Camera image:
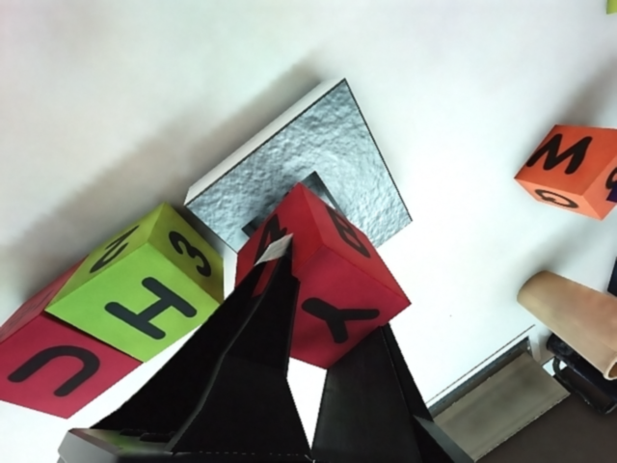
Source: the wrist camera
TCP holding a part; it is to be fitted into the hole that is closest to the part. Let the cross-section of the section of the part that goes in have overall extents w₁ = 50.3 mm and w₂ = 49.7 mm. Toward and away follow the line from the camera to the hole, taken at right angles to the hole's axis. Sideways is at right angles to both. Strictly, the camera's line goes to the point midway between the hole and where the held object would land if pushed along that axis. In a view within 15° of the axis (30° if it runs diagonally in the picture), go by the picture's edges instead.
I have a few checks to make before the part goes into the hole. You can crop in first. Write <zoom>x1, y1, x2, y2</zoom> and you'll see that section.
<zoom>190, 120, 440, 370</zoom>
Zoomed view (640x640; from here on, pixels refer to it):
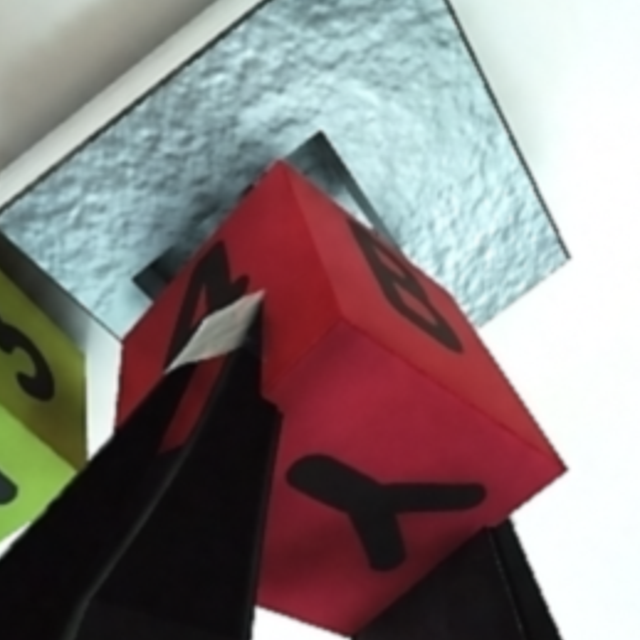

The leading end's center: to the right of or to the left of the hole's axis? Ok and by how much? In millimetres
left, 3.5 mm

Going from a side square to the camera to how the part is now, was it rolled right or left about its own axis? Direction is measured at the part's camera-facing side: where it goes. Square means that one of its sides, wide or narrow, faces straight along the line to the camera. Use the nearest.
left

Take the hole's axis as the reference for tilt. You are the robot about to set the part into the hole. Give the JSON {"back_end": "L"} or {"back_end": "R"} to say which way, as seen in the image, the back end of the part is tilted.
{"back_end": "L"}

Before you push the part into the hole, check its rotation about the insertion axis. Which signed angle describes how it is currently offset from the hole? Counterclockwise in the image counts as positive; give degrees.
+15°

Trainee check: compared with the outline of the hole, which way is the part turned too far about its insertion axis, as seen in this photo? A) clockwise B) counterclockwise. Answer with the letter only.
B
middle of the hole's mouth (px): (291, 285)
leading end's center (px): (290, 314)
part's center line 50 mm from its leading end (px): (345, 505)
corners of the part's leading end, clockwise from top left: (279, 156), (450, 292), (299, 433), (119, 337)
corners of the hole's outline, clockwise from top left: (128, 278), (321, 129), (429, 291), (267, 415)
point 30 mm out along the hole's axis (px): (336, 355)
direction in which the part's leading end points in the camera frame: [-0.18, -0.53, 0.83]
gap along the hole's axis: 11.9 mm
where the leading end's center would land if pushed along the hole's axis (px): (275, 289)
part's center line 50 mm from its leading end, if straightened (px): (385, 475)
